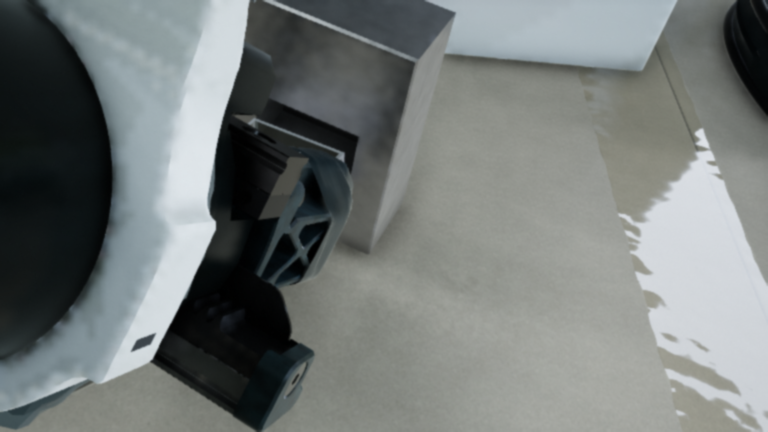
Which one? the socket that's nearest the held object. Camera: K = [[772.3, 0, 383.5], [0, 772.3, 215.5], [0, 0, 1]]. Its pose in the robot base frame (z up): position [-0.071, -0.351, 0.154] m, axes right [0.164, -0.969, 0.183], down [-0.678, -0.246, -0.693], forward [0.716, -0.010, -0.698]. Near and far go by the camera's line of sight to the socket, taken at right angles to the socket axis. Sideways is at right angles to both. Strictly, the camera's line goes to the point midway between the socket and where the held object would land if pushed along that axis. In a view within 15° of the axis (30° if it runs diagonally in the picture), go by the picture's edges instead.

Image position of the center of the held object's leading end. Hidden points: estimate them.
(299,156)
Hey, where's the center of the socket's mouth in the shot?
(304,138)
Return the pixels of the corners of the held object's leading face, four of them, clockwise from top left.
(254,117), (344,152), (343,195), (257,160)
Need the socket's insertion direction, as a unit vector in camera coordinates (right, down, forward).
[0.39, -0.60, 0.70]
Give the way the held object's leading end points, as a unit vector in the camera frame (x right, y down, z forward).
[0.47, -0.58, 0.66]
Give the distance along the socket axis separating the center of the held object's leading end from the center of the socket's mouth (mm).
2.7
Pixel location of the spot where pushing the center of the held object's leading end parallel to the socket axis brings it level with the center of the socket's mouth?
(303,151)
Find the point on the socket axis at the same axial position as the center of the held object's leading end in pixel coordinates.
(299,143)
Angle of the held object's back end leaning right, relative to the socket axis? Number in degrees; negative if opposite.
-4
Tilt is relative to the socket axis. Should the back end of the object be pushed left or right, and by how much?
Right, 4°
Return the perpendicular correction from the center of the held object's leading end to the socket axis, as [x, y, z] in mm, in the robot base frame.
[0.1, 0.3, 4.5]
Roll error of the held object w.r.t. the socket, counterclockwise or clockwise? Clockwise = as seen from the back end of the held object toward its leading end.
counterclockwise
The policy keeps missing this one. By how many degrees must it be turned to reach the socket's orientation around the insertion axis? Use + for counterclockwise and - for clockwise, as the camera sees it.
-7°
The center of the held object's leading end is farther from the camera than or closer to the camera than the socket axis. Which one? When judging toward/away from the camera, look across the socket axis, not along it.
farther
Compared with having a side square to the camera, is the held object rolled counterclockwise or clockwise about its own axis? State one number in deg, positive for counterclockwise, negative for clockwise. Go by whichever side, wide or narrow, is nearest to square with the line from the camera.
+35
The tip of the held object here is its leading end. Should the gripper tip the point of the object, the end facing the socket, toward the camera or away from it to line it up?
Away from it
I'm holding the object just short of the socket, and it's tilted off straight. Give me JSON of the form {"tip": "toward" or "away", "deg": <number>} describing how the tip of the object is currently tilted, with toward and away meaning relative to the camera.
{"tip": "toward", "deg": 4}
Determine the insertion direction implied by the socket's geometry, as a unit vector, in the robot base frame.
[0.97, -0.24, 0.00]
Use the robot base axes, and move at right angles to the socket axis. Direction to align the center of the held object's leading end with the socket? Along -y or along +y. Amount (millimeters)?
0.3 mm +y
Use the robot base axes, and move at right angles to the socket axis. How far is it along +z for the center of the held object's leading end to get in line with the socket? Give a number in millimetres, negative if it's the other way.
+4.5
